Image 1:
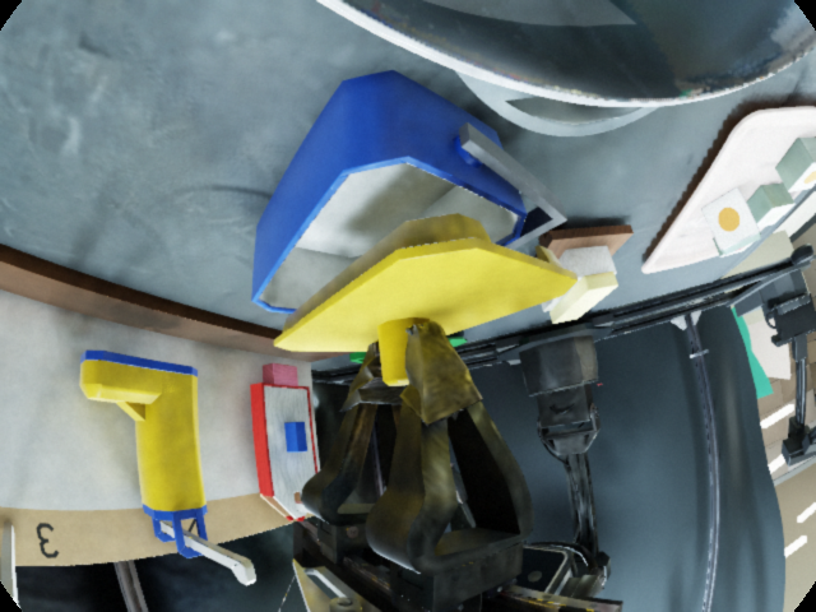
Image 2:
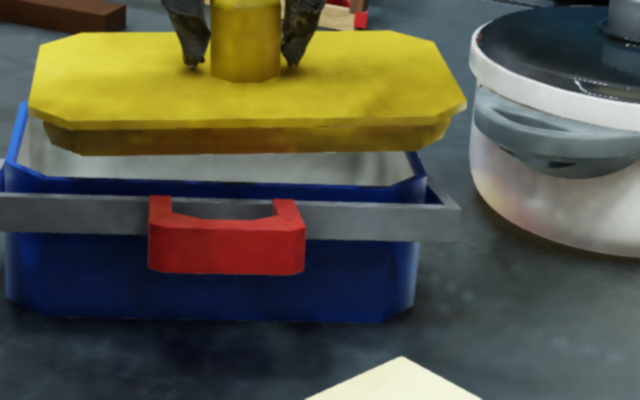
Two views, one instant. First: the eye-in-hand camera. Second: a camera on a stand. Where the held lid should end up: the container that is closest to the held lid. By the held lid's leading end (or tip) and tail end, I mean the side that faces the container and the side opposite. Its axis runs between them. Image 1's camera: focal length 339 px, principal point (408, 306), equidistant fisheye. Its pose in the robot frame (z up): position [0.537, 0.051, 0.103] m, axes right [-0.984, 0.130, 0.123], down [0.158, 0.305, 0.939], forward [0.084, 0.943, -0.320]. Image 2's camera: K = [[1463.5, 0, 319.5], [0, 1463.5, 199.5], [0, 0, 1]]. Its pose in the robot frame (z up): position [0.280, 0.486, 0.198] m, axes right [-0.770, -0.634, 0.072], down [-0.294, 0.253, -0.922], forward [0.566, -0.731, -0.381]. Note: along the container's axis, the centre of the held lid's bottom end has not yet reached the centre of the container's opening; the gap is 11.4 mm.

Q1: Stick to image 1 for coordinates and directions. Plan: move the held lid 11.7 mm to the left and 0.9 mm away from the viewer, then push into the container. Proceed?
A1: Not yet. Swing the held lid's tail end 3° toward the viewer, pivoting on its leading end. Then make that move, and slide it straight in.
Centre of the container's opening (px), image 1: (369, 271)
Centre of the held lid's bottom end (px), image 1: (400, 292)
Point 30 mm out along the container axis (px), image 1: (376, 341)
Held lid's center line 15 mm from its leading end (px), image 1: (405, 329)
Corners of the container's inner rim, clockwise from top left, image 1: (371, 149), (535, 225), (369, 320), (252, 308)
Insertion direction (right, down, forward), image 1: [-0.12, -0.94, 0.32]
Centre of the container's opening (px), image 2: (216, 137)
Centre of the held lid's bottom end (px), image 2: (244, 112)
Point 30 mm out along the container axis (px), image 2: (220, 42)
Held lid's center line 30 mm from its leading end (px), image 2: (245, 15)
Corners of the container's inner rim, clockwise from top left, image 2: (30, 93), (388, 105), (424, 187), (9, 174)
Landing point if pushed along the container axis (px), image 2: (242, 148)
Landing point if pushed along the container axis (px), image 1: (397, 267)
